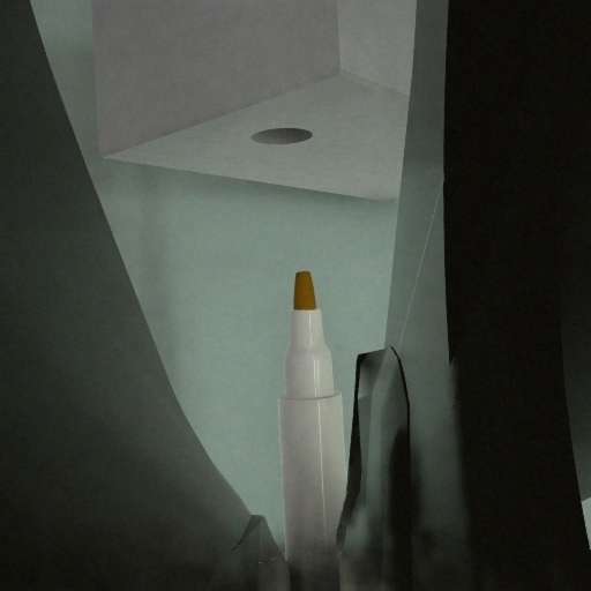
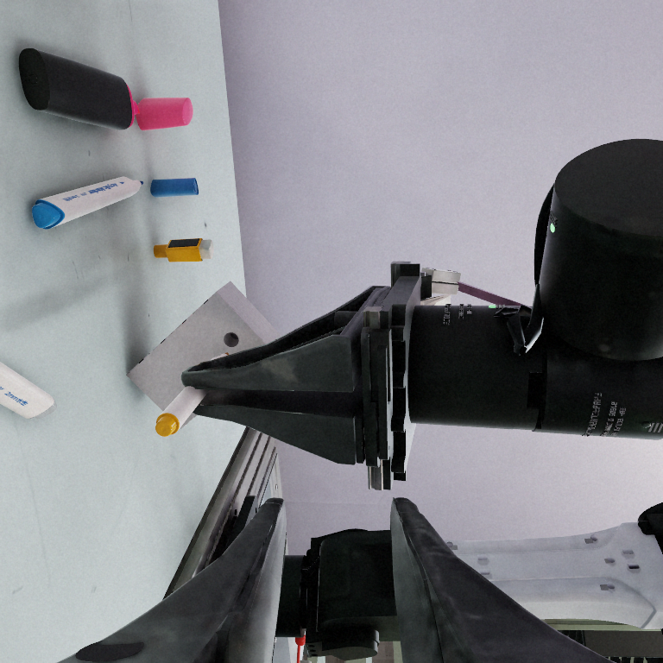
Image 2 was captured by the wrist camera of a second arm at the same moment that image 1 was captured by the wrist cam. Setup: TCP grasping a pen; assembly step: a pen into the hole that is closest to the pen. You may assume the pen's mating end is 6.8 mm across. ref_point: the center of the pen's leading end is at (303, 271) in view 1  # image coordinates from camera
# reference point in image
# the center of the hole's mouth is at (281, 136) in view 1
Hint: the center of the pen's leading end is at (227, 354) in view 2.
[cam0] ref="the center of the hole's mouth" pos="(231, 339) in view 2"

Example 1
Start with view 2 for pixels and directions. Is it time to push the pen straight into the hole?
Not yet. Shift the pen 0.0027 m to the left and 0.0019 m toward the top of the picture. Then push it straight in.
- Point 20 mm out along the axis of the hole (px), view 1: (289, 274)
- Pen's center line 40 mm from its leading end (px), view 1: (317, 554)
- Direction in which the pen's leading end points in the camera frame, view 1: [-0.05, -1.00, -0.01]
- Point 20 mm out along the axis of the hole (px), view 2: (222, 350)
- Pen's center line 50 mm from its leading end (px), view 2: (196, 389)
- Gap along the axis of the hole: 0.0198 m
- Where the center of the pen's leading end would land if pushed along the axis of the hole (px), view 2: (235, 343)
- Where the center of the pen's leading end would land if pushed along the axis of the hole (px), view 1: (295, 130)
